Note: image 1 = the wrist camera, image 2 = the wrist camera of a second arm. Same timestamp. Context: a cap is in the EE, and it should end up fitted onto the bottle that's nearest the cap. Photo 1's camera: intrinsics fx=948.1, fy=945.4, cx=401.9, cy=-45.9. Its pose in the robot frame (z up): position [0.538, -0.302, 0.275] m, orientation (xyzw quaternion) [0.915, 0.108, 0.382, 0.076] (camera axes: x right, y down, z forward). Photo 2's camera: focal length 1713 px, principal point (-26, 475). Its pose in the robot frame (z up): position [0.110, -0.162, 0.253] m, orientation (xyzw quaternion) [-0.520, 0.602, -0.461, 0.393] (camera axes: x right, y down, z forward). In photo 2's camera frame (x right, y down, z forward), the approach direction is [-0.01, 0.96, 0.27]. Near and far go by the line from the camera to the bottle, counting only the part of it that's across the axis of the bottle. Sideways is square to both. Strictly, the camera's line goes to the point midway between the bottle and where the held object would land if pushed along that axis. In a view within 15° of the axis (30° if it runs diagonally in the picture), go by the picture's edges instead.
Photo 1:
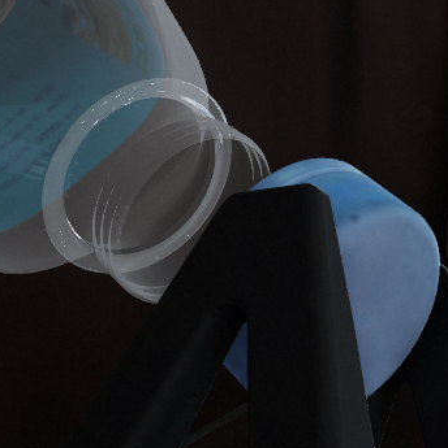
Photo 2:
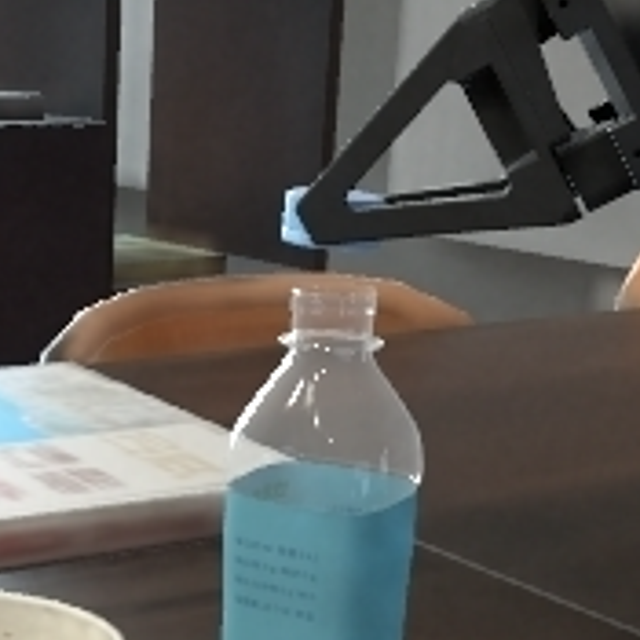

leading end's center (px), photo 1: (288, 258)
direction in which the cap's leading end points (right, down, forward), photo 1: [-0.65, -0.27, 0.71]
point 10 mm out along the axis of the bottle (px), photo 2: (336, 258)
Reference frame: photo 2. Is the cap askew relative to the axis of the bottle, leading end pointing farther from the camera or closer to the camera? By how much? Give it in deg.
0°
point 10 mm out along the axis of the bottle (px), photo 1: (237, 249)
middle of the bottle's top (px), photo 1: (199, 219)
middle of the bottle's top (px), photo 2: (334, 289)
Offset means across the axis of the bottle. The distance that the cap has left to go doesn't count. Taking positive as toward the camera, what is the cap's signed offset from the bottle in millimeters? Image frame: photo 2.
-5.8 mm
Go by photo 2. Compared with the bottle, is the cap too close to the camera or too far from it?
Too far
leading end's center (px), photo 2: (330, 243)
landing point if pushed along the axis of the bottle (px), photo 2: (327, 286)
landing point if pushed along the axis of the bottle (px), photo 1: (233, 217)
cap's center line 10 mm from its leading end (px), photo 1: (331, 295)
